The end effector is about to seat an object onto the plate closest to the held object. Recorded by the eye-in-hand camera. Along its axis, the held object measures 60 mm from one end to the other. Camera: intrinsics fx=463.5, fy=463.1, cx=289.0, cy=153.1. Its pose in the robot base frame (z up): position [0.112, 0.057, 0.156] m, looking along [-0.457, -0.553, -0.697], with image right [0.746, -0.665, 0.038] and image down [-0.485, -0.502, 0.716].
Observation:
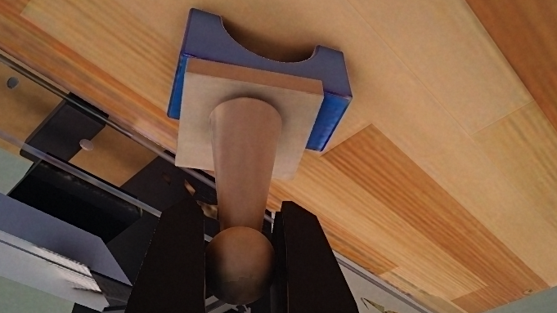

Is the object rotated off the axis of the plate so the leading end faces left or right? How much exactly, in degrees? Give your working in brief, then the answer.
Leading end at [245, 121]
50 mm back along its center line: [239, 264]
If it were straight, that would be at [240, 252]
The difference has a component of 0.1 px left
At about 3.86 px/mm, that's 0.1 / 3.86 = 0.0 mm
Its back end leans asin(0.0 / 50) = 0° that way
Final answer: 0°

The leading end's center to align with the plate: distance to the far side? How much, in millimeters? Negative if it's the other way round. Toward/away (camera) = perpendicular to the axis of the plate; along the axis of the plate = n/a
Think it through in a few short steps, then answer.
Leading end at [245, 121], plate at [244, 133]
Gap along the axis ≈ 2.6 mm
Pushed straight on, it lands at [245, 116]
Its miss has a component of 17.6 px to the near side
Scale that way ≈ 2.18 px/mm
Offset = 17.6 / 2.18 = 8.1 mm
Final answer: 8.1

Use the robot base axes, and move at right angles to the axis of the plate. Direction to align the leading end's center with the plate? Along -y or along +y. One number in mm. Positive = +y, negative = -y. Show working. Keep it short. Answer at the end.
Move right ≈ -0.1 mm, along [0.68, -0.74, 0.00]
Move to the far side ≈ 8.1 mm, along [-0.74, -0.68, 0.00]
y: -0.1 × -0.74 + 8.1 × -0.68 = -5.4 mm
Final answer: -5.4

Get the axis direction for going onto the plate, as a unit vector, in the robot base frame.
[0.00, 0.00, -1.00]

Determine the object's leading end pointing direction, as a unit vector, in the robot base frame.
[0.10, 0.09, -0.99]

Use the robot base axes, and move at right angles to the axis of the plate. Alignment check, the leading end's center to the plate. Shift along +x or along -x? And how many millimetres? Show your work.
Move right ≈ -0.1 mm, along [0.68, -0.74, 0.00]
Move to the far side ≈ 8.1 mm, along [-0.74, -0.68, 0.00]
x: -0.1 × 0.68 + 8.1 × -0.74 = -6.1 mm
Final answer: -x, 6.1 mm

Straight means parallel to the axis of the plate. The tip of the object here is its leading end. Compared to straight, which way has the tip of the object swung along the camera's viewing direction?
Toward the camera

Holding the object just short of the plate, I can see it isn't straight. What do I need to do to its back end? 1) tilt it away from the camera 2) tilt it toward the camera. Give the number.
2

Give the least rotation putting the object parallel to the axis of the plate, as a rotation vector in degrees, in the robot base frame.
[-5, 6, 0]

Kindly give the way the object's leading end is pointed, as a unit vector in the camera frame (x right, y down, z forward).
[-0.02, -0.80, 0.60]

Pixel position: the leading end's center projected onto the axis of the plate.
[244, 139]
